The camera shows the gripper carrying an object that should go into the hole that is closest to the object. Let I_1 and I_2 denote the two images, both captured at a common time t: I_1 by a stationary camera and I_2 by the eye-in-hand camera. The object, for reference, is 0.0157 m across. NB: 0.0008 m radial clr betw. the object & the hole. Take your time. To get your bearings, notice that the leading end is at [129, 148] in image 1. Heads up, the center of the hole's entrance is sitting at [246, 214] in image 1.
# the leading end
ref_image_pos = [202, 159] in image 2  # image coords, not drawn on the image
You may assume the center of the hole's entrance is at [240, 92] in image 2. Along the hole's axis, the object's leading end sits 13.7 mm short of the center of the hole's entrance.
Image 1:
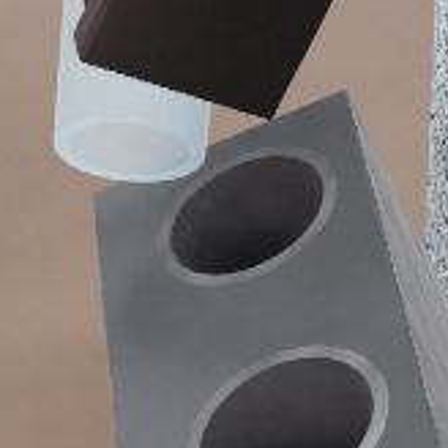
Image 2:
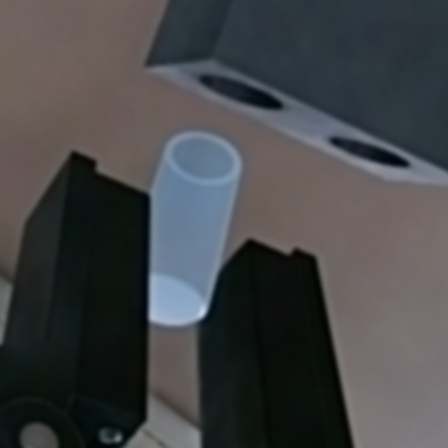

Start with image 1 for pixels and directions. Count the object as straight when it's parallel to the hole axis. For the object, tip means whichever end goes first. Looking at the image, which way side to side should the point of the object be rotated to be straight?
Right

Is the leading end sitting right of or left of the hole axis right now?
Left

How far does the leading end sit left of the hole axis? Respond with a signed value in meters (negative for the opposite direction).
0.0071

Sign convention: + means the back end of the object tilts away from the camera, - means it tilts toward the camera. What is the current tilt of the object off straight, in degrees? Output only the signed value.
+4.8

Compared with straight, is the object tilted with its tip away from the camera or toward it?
It's tilted with its tip toward the camera.

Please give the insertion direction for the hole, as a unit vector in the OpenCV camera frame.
[0.41, 0.71, 0.57]

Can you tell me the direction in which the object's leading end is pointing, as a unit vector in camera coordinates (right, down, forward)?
[-0.09, 0.90, 0.43]

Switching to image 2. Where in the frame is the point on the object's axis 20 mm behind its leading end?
[179, 242]

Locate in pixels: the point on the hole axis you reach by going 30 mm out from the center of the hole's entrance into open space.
[188, 243]

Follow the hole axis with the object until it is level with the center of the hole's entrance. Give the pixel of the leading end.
[225, 94]

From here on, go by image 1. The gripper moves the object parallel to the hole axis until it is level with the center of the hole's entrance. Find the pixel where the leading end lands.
[184, 242]

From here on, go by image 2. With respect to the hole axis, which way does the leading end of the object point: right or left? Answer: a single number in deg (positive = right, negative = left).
-3.2

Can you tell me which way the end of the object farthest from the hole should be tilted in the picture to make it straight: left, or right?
Left
